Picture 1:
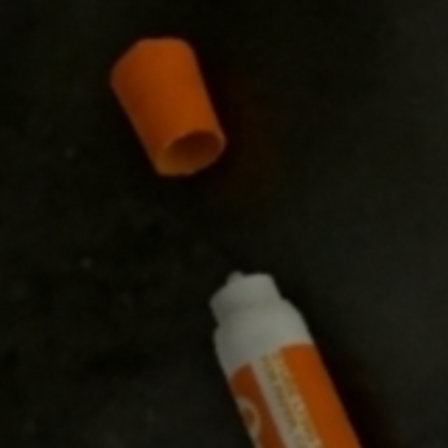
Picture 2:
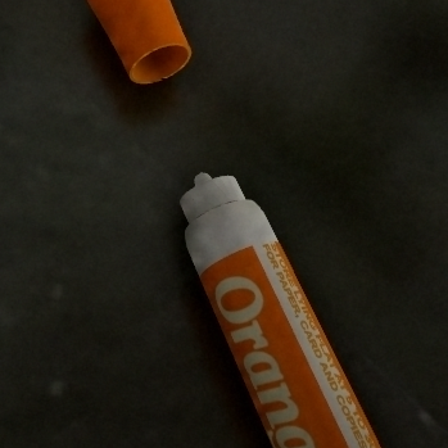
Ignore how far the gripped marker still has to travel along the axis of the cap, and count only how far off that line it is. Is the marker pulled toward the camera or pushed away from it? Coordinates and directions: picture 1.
pushed
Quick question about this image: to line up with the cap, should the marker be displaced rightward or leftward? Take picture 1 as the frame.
It should be displaced rightward.
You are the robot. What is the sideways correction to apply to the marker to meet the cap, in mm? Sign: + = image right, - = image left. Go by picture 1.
+2 mm
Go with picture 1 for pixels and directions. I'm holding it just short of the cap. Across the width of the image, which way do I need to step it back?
To the right.
